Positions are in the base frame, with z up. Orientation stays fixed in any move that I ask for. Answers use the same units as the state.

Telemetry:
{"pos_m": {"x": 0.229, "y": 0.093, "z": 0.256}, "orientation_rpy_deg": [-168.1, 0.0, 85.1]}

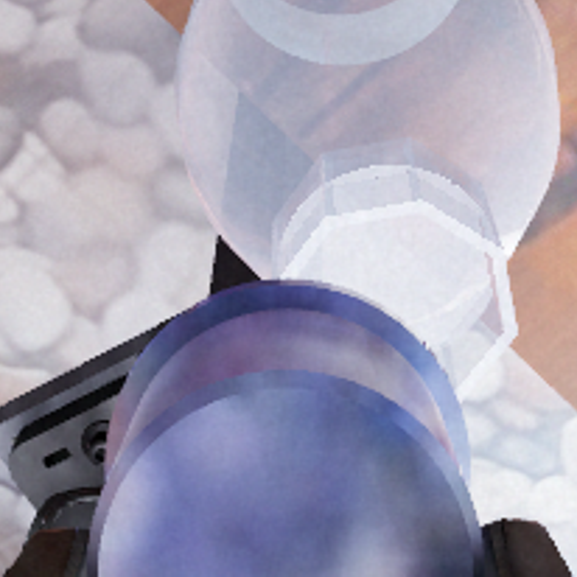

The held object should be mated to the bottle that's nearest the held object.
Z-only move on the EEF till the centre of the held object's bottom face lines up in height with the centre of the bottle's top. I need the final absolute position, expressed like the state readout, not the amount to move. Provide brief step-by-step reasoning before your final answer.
Now at {"x": 0.229, "y": 0.093, "z": 0.256}
Move by {"x": 0.000, "y": 0.000, "z": -0.022}
x: 0.229 + 0.000 = 0.229
y: 0.093 + 0.000 = 0.093
z: 0.256 - 0.022 = 0.234
Answer: {"x": 0.229, "y": 0.093, "z": 0.234}

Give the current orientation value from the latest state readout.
[-168.1, 0.0, 85.1]

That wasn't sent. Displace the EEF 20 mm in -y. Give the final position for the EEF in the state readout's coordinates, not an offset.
{"x": 0.229, "y": 0.073, "z": 0.256}
